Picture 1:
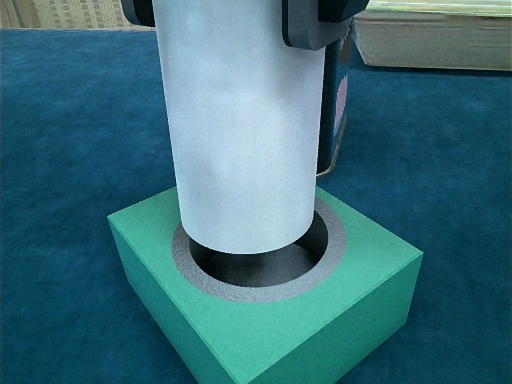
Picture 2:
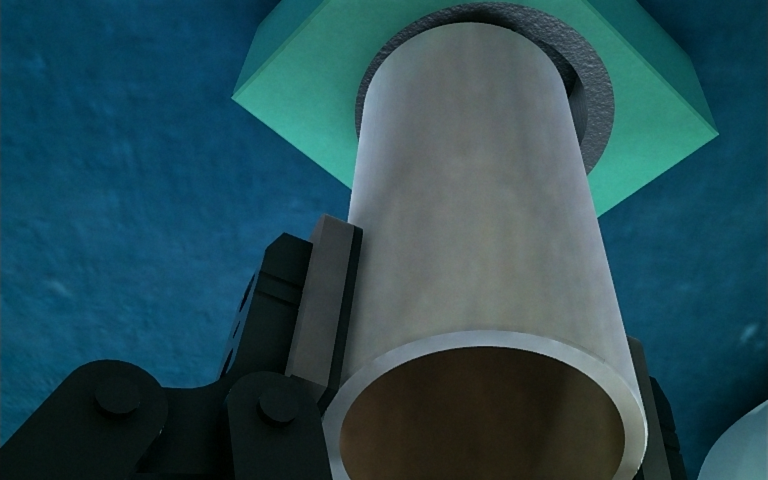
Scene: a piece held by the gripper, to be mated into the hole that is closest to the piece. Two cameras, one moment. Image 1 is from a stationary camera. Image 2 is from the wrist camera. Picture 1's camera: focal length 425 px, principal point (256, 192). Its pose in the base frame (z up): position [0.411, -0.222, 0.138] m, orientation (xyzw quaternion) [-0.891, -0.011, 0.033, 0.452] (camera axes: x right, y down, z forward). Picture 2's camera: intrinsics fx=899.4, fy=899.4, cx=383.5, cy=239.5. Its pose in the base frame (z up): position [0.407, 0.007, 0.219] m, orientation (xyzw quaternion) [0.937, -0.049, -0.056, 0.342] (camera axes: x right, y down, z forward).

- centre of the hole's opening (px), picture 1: (258, 234)
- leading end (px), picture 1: (247, 211)
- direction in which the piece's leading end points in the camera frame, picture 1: [0.01, 0.84, 0.54]
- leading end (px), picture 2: (464, 118)
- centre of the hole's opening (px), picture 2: (482, 121)
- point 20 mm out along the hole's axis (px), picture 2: (483, 171)
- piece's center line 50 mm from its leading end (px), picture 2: (470, 251)
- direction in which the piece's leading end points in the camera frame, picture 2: [0.05, -0.59, 0.80]
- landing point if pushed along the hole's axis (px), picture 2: (464, 103)
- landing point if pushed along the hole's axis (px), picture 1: (248, 224)
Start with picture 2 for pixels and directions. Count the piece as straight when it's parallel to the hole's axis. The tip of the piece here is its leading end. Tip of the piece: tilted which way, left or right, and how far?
2° to the left
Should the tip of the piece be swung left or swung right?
It should be swung right.
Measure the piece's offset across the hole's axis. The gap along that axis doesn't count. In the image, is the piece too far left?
Yes
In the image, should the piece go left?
No
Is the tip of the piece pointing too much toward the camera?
No
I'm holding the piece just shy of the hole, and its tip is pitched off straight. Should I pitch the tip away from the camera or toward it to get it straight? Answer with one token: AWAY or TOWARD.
TOWARD
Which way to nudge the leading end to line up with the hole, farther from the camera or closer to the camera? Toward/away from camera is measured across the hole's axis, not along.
farther
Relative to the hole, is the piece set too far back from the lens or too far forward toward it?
Too far forward toward the lens, 5.0 mm.
